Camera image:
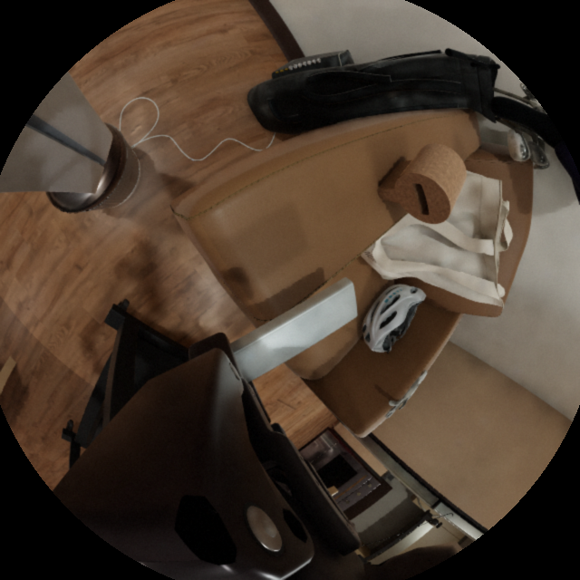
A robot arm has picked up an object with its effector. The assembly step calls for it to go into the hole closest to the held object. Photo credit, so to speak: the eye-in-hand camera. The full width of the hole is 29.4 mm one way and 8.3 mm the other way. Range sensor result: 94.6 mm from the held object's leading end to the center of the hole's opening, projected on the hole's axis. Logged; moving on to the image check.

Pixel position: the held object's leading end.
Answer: (352, 298)

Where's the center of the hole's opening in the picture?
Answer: (421, 199)

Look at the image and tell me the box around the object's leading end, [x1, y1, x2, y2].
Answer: [346, 277, 357, 315]

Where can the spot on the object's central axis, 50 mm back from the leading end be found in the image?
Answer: (279, 343)

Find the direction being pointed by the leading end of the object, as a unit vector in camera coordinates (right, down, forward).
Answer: [0.86, -0.48, 0.18]

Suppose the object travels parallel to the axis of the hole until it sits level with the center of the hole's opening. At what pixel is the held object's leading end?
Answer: (422, 200)

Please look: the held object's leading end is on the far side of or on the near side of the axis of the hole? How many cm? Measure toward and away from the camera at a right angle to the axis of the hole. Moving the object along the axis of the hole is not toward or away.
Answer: 0.0 cm

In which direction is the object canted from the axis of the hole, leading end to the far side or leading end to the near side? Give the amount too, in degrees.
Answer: Far side, 12°

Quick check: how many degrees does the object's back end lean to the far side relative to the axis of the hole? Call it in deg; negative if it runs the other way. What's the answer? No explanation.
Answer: -12

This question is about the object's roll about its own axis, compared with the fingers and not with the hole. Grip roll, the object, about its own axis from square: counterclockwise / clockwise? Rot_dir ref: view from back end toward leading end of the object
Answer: Clockwise
